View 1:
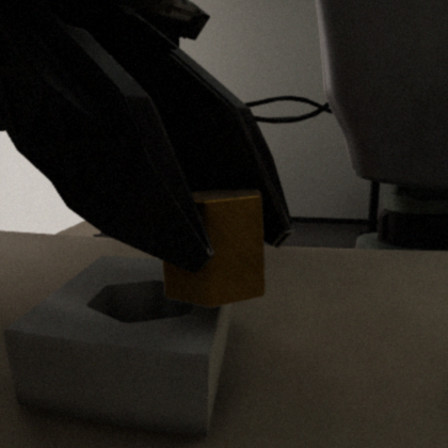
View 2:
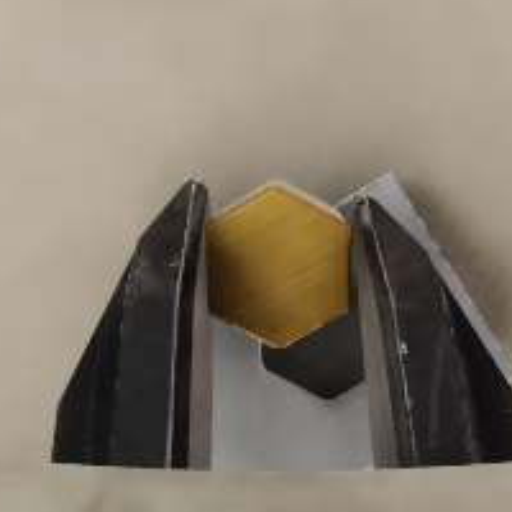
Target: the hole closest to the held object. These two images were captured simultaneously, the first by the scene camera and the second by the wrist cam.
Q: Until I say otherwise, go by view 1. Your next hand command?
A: Tilt the held object's back end 4 degrees right and 3 degrees toward the camera, pivoting on its leading end. Shift the held object 16 mm left and 3 mm away from the camera. Then slide it straight in.
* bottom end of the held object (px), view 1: (217, 289)
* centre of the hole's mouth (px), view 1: (143, 299)
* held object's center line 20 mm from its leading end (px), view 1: (211, 194)
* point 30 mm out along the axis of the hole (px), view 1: (139, 160)
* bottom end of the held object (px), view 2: (277, 250)
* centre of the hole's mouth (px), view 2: (329, 337)
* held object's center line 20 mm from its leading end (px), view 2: (276, 268)
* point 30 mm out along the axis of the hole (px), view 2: (339, 365)
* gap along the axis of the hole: 3 mm
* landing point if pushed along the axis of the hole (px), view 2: (278, 249)
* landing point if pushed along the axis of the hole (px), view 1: (216, 304)
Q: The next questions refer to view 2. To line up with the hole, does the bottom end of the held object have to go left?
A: no
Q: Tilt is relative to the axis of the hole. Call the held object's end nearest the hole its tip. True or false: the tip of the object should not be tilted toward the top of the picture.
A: True
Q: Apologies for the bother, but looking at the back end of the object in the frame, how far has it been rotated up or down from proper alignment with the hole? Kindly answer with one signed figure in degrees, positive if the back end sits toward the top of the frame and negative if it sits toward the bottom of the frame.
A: -5°
